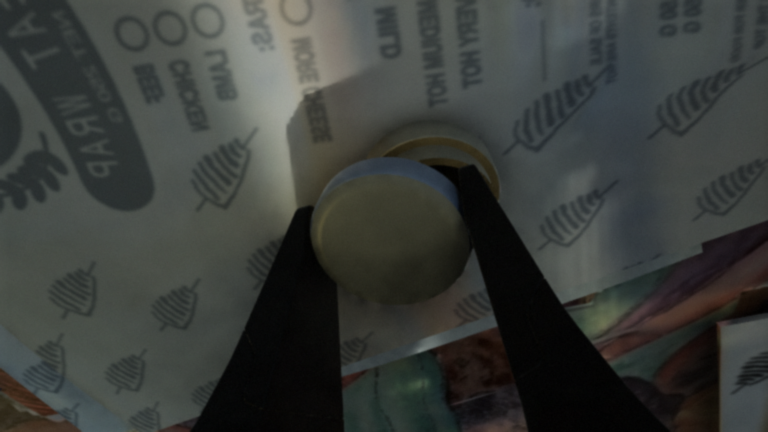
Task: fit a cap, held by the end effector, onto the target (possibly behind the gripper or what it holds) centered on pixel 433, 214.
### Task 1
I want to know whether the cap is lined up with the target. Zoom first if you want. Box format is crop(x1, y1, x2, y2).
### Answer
crop(250, 20, 610, 380)
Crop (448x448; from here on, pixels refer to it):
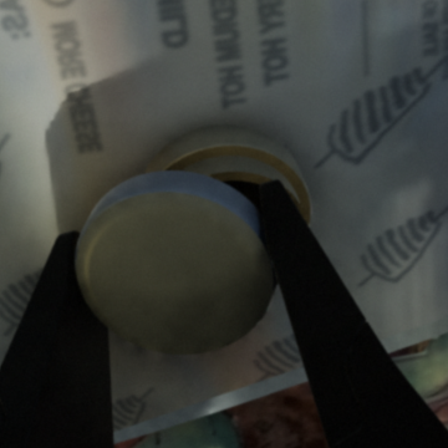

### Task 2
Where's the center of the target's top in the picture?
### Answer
(228, 241)

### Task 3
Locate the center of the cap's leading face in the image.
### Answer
(177, 257)

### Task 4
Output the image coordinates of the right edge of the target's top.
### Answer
(308, 230)

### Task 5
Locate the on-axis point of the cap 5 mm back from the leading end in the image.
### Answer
(174, 271)

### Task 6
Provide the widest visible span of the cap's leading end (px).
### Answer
194 px

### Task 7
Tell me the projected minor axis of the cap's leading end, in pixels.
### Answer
160 px

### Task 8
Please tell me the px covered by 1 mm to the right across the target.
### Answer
4.7

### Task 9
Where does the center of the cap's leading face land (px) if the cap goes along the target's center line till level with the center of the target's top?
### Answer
(176, 241)

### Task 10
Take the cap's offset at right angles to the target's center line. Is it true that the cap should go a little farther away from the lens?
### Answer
Yes

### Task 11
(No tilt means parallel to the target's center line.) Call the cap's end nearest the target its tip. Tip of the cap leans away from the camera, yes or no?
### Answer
Yes
